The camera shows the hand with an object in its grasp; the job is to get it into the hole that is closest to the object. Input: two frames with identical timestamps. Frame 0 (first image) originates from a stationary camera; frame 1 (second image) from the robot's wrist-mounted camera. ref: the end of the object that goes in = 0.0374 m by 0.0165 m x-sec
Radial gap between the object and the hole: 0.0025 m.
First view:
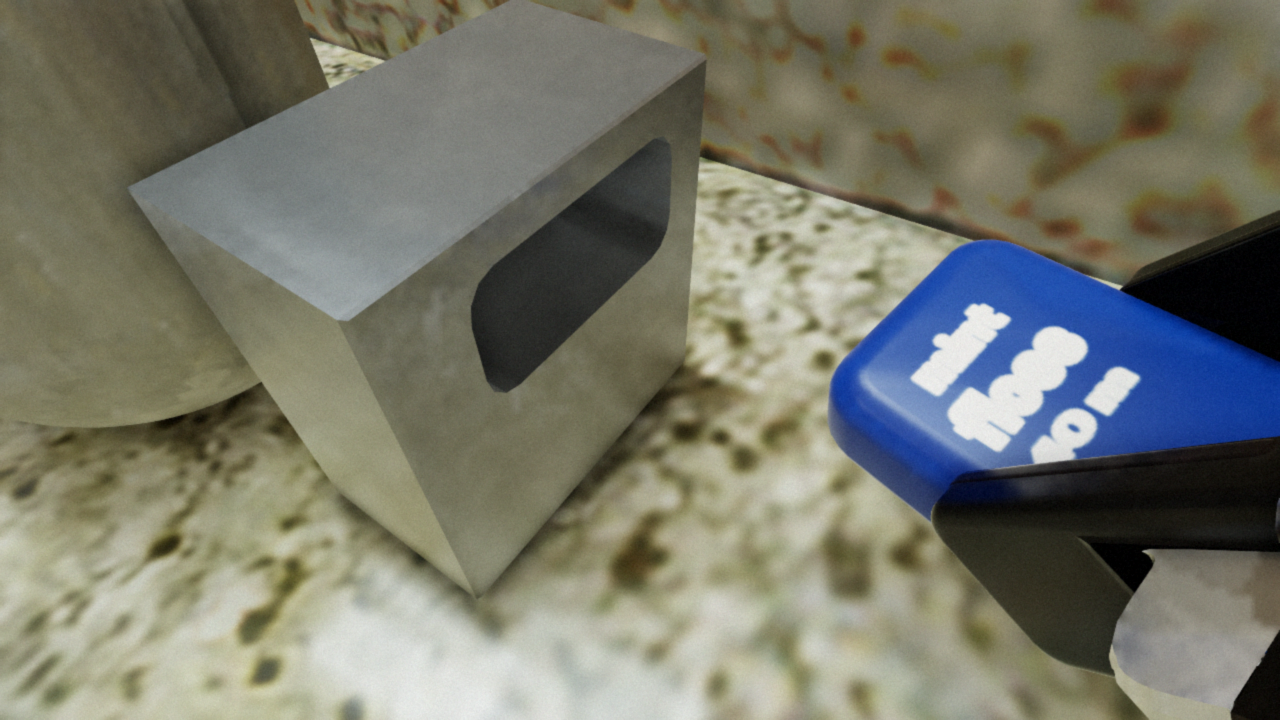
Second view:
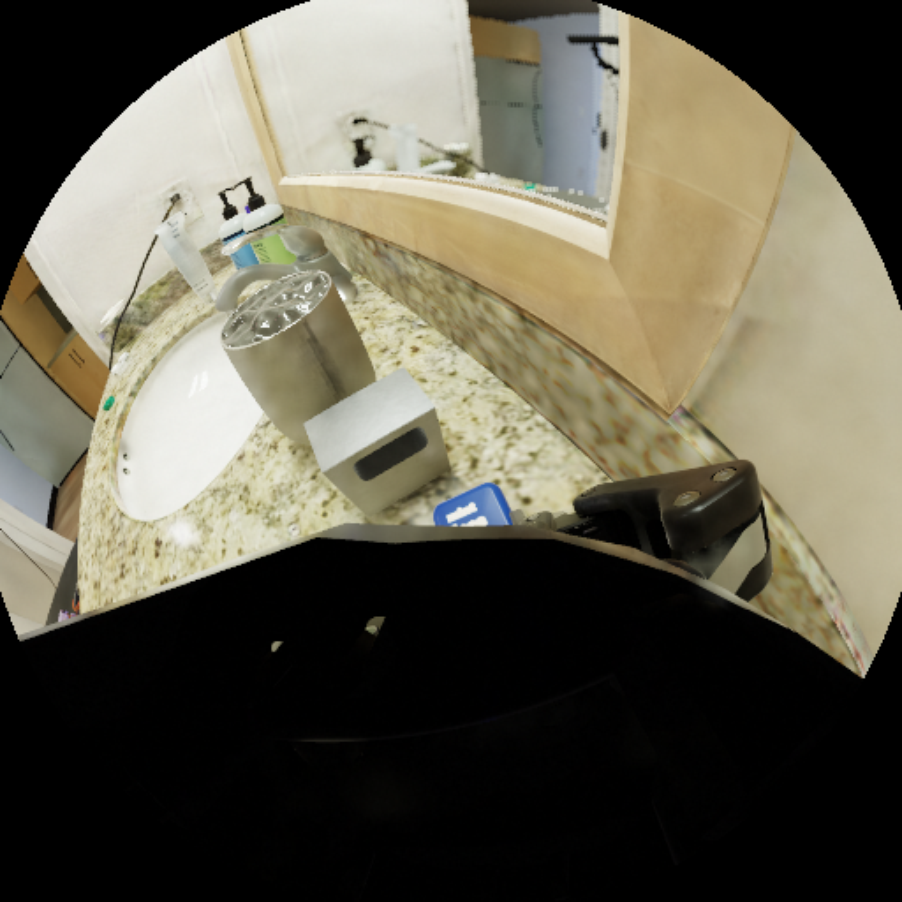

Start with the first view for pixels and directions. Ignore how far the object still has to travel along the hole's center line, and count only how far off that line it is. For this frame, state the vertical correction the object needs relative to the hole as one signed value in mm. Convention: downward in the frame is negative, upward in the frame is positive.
-8.9 mm
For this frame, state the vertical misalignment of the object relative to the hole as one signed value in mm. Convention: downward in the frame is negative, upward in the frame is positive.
+8.9 mm
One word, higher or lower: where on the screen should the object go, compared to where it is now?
lower
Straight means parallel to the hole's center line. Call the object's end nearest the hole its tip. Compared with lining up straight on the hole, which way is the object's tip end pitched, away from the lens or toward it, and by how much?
Away from the lens, 11°
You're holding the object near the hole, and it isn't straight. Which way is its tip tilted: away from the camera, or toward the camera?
away
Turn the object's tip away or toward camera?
toward
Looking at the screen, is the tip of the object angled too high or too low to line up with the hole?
Too high
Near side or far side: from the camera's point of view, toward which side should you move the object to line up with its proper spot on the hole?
Near side
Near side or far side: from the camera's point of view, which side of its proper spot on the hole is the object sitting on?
Far side
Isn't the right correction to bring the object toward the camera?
Yes
